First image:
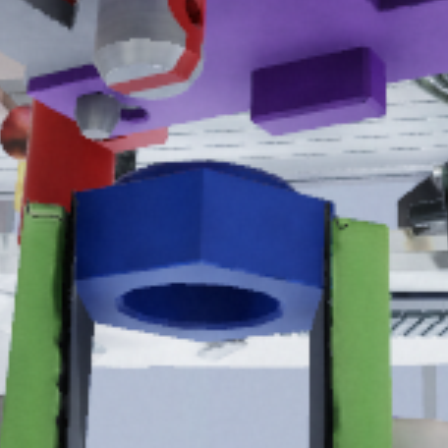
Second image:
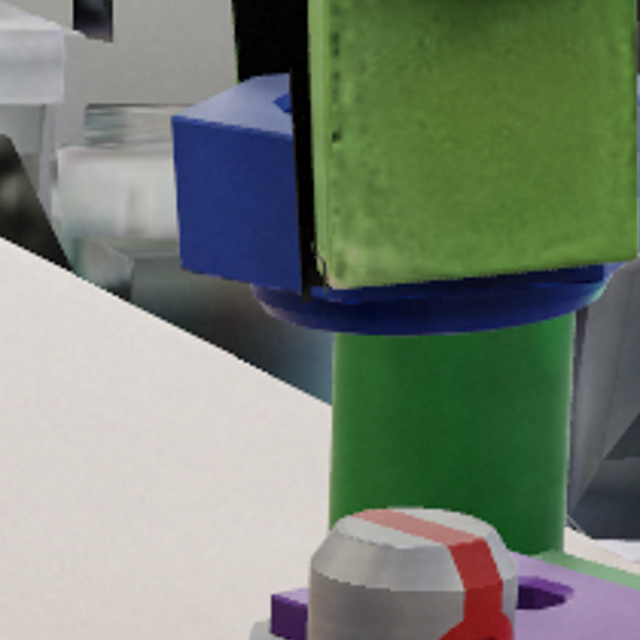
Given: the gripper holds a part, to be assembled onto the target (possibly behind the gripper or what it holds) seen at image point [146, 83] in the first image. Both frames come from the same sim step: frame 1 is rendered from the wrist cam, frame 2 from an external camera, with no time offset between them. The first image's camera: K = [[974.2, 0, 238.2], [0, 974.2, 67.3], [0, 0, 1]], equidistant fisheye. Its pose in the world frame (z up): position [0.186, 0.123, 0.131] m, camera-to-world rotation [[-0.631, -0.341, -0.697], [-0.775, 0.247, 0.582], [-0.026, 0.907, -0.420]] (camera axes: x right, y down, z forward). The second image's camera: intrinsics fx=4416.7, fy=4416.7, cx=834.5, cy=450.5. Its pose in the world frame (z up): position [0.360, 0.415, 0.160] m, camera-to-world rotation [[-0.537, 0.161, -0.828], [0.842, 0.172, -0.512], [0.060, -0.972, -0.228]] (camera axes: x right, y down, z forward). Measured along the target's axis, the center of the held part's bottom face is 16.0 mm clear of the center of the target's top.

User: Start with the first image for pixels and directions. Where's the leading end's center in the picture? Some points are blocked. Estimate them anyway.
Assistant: (204, 197)

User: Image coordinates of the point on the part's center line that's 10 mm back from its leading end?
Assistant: (201, 266)

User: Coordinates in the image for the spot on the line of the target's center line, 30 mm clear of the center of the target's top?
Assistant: (133, 290)

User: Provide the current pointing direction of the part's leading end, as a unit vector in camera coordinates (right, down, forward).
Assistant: [0.02, -0.87, 0.50]

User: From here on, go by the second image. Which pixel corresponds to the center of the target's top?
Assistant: (415, 526)

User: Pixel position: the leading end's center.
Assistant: (433, 299)

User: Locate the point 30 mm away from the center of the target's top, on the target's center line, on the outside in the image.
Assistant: (430, 140)

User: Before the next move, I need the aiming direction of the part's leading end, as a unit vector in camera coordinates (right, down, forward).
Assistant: [0.03, 0.97, 0.25]

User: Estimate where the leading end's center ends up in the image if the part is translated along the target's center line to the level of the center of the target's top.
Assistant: (425, 497)

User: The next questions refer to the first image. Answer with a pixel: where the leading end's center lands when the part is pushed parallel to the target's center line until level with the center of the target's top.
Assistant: (208, 92)

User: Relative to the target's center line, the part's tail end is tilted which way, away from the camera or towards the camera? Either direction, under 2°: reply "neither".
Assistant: towards

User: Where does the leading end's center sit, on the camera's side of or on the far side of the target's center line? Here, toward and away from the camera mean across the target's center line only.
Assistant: far side

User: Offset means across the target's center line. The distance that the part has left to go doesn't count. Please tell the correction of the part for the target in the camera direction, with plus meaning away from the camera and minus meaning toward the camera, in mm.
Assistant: -2.1 mm
